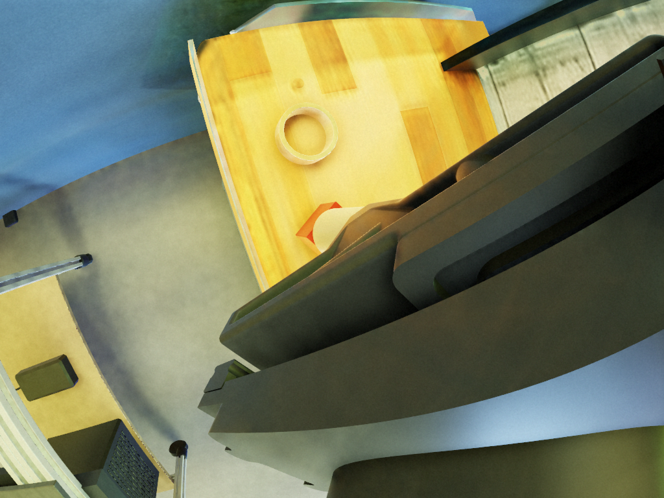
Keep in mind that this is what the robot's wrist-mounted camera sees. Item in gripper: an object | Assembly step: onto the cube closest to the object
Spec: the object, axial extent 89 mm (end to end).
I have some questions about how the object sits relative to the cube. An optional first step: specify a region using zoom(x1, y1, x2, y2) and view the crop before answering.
zoom(260, 180, 380, 300)
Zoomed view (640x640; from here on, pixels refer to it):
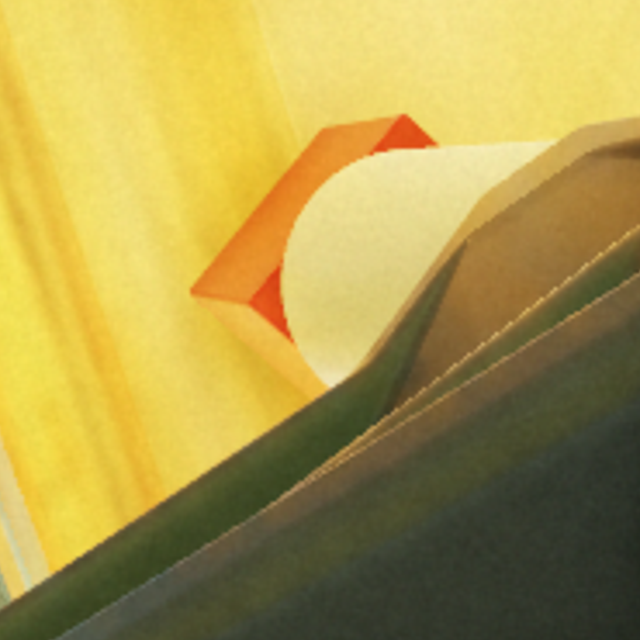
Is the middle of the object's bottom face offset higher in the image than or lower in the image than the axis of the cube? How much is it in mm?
higher, 0.8 mm
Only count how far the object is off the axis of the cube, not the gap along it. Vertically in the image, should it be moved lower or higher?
Lower
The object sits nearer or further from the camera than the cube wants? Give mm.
Nearer, 2.9 mm.
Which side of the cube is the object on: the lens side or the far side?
the lens side
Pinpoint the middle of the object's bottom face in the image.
(404,281)
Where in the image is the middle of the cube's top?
(421,290)
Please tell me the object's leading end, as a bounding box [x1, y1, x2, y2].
[278, 150, 524, 411]
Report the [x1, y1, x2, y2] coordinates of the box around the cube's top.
[246, 109, 584, 468]
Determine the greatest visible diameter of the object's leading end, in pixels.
262 px
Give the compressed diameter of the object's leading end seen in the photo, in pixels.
243 px
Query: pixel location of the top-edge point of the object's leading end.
(416,150)
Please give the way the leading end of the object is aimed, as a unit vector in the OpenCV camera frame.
[-0.34, -0.09, 0.94]
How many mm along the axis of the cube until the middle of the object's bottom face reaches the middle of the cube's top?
2.2 mm
